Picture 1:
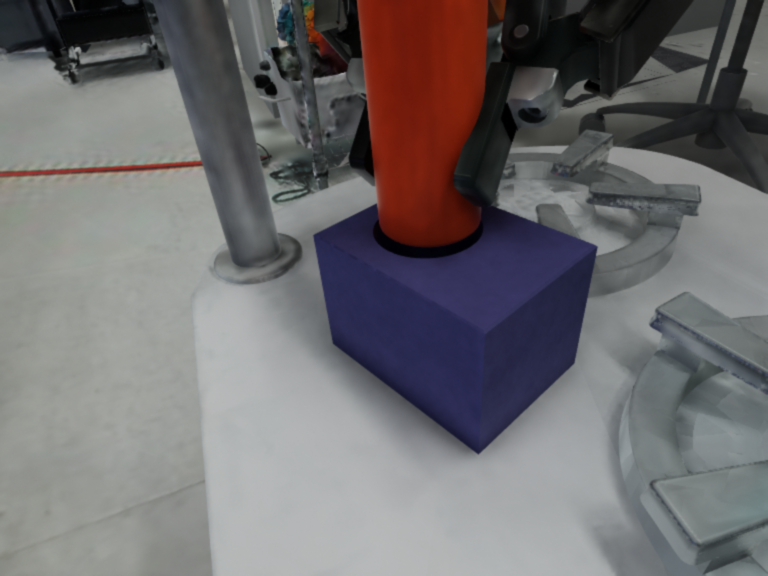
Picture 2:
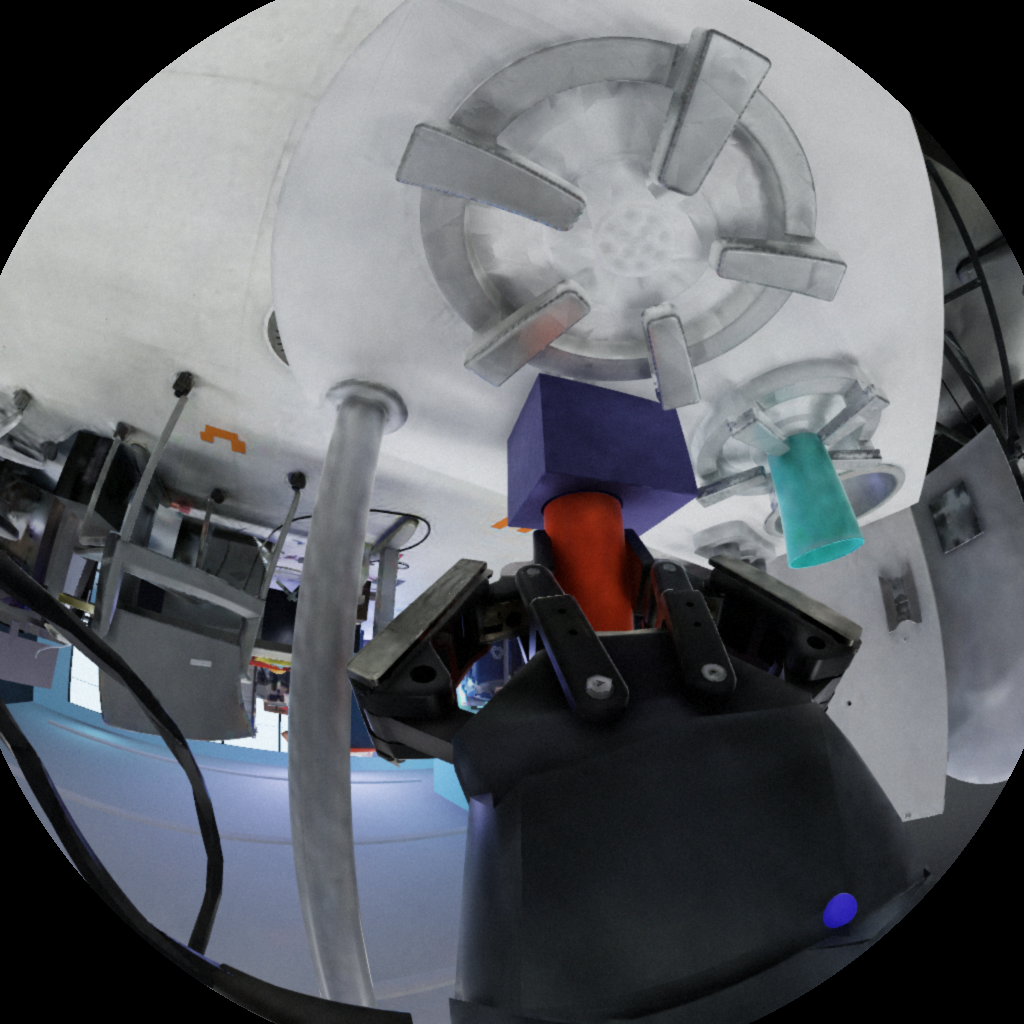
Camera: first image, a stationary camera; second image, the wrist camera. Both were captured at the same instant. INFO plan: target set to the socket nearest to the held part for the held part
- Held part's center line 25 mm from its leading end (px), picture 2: (586, 562)
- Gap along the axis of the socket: 0.9 mm
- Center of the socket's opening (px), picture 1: (427, 227)
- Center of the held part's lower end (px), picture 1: (429, 221)
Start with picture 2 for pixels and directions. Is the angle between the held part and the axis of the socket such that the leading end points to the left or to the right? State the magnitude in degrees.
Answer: Right, 0.3°
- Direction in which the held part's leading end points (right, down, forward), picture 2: [0.00, -0.91, 0.41]
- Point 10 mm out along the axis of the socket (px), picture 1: (426, 201)
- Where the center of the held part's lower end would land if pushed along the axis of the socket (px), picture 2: (582, 506)
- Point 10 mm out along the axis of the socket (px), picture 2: (584, 529)
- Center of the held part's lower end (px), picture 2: (582, 508)
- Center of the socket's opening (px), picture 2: (582, 509)
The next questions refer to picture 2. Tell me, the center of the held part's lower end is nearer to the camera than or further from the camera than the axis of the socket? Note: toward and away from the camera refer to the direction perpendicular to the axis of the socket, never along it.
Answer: Nearer
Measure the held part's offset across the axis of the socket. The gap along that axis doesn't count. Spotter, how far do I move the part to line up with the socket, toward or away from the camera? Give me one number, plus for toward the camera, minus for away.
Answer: -2.7 mm
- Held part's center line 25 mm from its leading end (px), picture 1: (427, 152)
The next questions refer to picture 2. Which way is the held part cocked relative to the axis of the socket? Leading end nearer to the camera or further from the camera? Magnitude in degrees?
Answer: Nearer, 0.3°
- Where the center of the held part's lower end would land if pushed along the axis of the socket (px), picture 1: (429, 223)
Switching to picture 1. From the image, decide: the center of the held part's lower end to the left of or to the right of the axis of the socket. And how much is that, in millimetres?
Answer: Right, 0.8 mm
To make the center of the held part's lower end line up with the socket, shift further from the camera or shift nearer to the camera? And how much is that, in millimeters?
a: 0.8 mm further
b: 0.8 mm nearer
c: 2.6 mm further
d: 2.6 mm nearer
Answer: d
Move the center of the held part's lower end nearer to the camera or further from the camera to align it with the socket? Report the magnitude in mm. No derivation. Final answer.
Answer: Nearer, 2.6 mm
